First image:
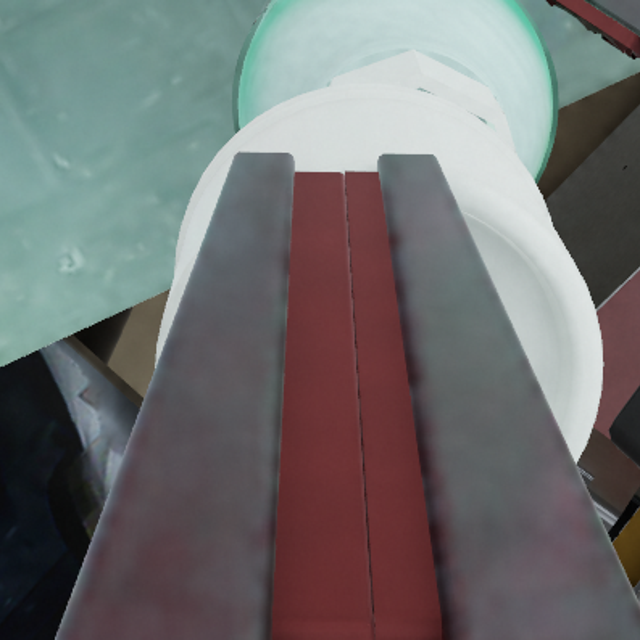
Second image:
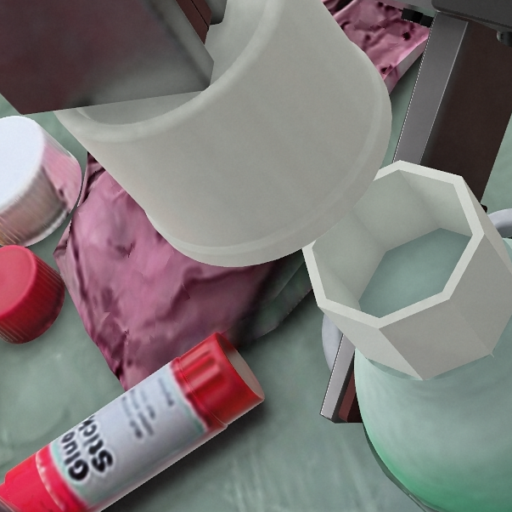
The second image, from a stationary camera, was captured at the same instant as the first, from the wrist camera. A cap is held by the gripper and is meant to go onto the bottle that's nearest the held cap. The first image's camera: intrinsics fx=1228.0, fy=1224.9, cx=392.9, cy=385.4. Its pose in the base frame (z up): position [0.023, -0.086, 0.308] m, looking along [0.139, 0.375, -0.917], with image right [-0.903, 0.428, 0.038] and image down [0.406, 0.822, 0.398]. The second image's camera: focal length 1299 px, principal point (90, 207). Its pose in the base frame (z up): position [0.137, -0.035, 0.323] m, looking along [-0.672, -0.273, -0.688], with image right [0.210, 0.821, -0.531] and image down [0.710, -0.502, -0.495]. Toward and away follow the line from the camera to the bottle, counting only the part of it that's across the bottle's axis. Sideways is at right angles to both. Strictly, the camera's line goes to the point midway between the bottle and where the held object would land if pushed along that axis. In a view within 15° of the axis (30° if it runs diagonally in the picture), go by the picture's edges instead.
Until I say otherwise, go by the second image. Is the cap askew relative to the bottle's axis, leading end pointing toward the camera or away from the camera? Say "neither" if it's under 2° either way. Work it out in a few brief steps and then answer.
If it were straight, the cap would be seen about 43° from end-on
It's seen about 44° from end-on
Its rear end leans 44 - 43 = 1° away from the camera, so its leading end points toward the camera
=> neither
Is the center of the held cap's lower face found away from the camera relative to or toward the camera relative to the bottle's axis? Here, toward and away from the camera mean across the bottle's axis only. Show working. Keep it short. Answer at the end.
The second image: leading end at (269, 155), bottle at (388, 241)
The first image: leading end at (366, 268), bottle at (412, 193)
Let g be the gap along the axis, d the offset away from the second image's camera, and s the offset to the right in the second image
s ≈ -4.8 mm
In the second image it looks 16.2 mm out along the axis: 0.6 g + 0.8 d + 0.02 s = 16.2
In the first image it looks -5.1 mm across the axis (right is positive): 0.91 d + 0.41 s = -5.1
Solving: g = 31.7 mm, d = -3.4 mm
=> Toward
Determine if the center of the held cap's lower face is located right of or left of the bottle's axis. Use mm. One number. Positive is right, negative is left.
-4.8
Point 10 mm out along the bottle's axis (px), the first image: (417, 218)
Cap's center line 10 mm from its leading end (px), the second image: (230, 107)
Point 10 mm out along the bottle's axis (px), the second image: (360, 204)
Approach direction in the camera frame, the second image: [0.53, 0.49, 0.69]
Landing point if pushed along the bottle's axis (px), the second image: (373, 279)
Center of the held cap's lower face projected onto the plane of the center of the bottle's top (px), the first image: (361, 177)
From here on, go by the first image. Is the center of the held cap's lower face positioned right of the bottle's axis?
No
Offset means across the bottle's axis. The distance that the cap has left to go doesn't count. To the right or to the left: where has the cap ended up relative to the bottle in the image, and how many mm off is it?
To the left, 5.6 mm
